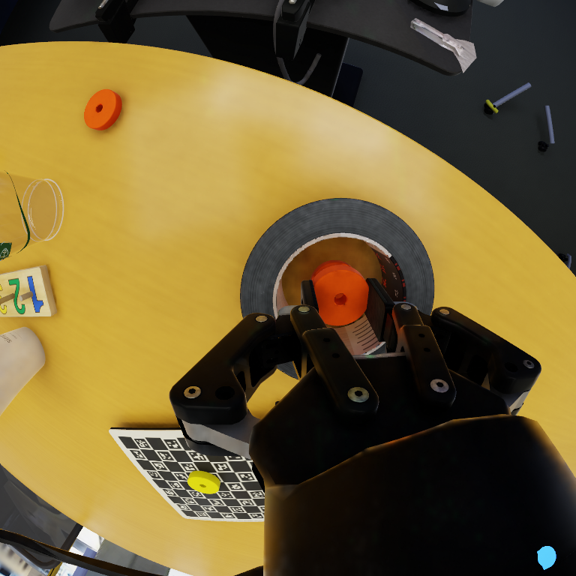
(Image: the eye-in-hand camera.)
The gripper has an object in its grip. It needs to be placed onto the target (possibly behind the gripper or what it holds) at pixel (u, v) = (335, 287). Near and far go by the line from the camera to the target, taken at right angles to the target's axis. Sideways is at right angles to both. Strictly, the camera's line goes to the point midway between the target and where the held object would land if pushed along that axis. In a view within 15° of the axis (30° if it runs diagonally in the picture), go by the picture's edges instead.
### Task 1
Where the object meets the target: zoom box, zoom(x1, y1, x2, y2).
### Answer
zoom(270, 210, 400, 340)
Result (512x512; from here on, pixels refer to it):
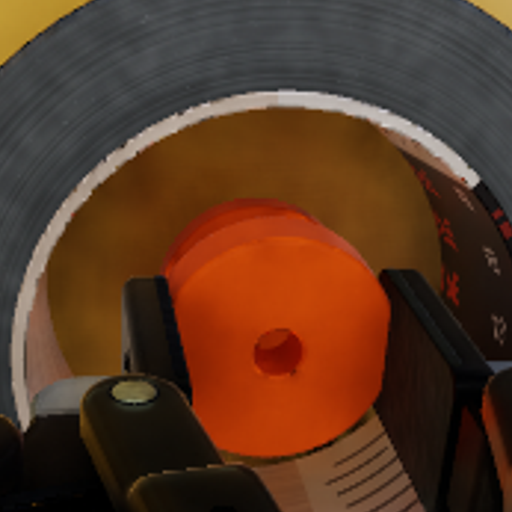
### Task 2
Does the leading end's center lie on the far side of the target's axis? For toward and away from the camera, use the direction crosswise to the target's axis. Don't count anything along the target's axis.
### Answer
no
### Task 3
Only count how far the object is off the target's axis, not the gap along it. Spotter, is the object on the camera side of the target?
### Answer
Yes
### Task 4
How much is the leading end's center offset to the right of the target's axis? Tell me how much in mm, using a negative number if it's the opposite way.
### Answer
-0.2
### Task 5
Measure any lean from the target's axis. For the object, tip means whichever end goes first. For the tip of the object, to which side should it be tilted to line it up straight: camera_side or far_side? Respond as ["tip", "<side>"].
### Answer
["tip", "far_side"]
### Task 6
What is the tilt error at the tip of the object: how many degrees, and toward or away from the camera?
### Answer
9° toward the camera
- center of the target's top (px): (259, 305)
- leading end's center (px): (267, 325)
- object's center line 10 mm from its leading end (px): (278, 354)
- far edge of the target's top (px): (296, 392)
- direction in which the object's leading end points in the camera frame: [-0.01, -0.41, 0.91]
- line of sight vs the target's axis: 17°
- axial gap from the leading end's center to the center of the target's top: 28.0 mm
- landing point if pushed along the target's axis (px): (247, 280)
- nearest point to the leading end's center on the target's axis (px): (280, 354)
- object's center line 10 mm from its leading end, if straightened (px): (275, 345)
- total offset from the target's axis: 5.2 mm
